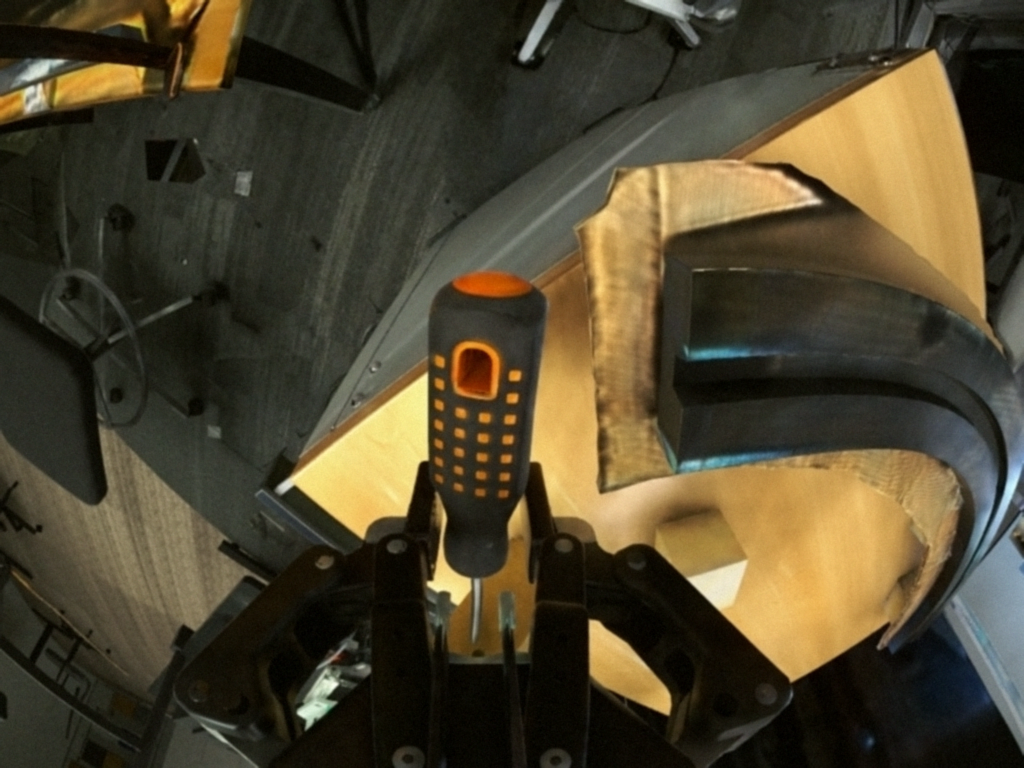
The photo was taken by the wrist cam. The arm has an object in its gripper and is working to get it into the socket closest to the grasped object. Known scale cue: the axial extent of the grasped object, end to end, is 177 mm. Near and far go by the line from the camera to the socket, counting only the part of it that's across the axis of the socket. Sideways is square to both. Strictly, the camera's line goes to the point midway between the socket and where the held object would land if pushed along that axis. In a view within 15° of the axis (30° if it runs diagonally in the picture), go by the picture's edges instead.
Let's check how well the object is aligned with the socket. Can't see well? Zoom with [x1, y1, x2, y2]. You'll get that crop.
[410, 600, 510, 700]
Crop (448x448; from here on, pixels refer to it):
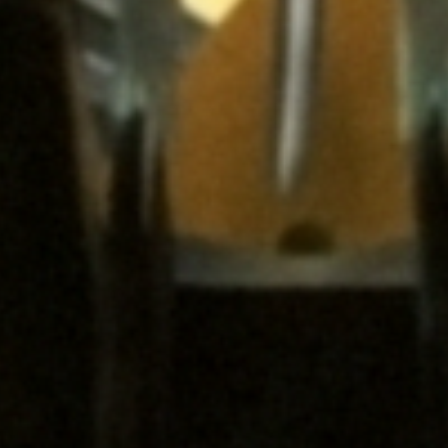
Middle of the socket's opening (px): [306, 244]
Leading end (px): [286, 195]
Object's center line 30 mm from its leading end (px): [290, 62]
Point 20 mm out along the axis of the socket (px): [241, 164]
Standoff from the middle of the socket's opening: 0.2 cm
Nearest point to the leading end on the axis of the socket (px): [300, 237]
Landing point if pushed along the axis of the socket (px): [292, 203]
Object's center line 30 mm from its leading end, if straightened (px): [185, 64]
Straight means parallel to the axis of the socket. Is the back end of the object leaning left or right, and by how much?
Right, 17°
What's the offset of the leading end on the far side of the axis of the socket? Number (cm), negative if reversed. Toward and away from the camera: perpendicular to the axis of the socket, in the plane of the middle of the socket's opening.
+0.6
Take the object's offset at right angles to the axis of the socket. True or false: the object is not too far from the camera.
False
